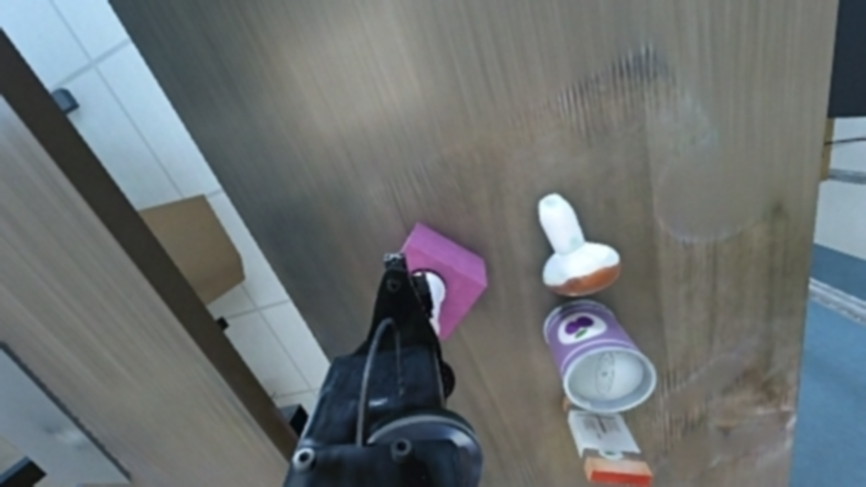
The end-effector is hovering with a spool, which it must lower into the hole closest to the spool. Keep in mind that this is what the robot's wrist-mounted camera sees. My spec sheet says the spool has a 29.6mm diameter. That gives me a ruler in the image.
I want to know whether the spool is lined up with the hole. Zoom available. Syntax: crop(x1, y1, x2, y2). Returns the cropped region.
crop(340, 200, 510, 370)
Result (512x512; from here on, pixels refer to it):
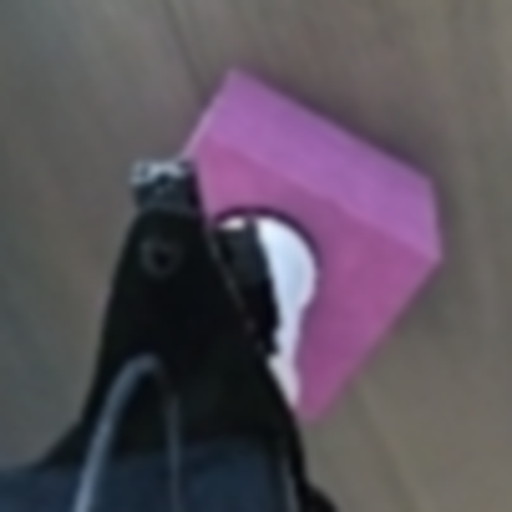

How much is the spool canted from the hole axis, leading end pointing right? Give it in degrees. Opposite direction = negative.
1
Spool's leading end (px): (256, 270)
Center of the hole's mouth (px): (254, 264)
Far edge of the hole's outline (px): (240, 316)
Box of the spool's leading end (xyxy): [198, 216, 315, 322]
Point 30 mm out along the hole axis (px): (235, 335)
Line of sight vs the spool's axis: 29 degrees
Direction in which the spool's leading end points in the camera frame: [0.11, -0.32, 0.94]
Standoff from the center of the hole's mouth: 3 mm
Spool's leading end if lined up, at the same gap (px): (252, 270)
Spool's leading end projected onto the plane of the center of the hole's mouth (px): (257, 265)
